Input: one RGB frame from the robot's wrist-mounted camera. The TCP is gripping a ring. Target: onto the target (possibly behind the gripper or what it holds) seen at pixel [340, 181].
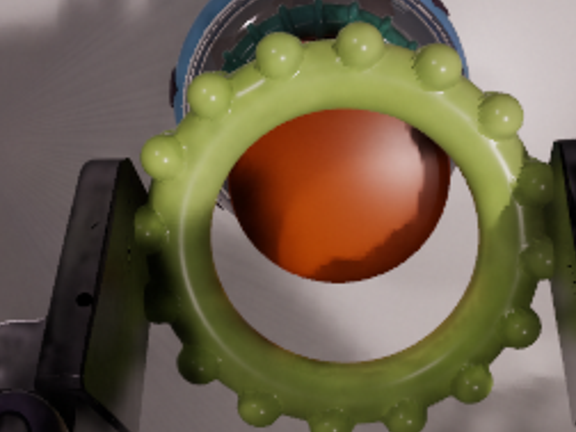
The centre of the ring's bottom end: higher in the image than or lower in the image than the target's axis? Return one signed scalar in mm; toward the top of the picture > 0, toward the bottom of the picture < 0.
-5.8
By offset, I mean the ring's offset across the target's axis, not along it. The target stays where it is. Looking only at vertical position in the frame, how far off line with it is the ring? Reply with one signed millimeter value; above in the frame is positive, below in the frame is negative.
-5.8 mm
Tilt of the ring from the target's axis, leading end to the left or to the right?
right
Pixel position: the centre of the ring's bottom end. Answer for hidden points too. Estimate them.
(345, 230)
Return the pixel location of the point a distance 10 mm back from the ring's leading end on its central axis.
(344, 247)
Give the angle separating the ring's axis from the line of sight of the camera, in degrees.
14.8
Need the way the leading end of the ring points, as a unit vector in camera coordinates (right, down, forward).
[0.03, -0.04, 1.00]
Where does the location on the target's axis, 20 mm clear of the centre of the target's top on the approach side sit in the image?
(346, 210)
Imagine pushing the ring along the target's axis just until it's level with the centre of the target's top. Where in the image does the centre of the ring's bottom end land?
(342, 213)
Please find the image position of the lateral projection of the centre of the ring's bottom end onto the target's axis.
(343, 196)
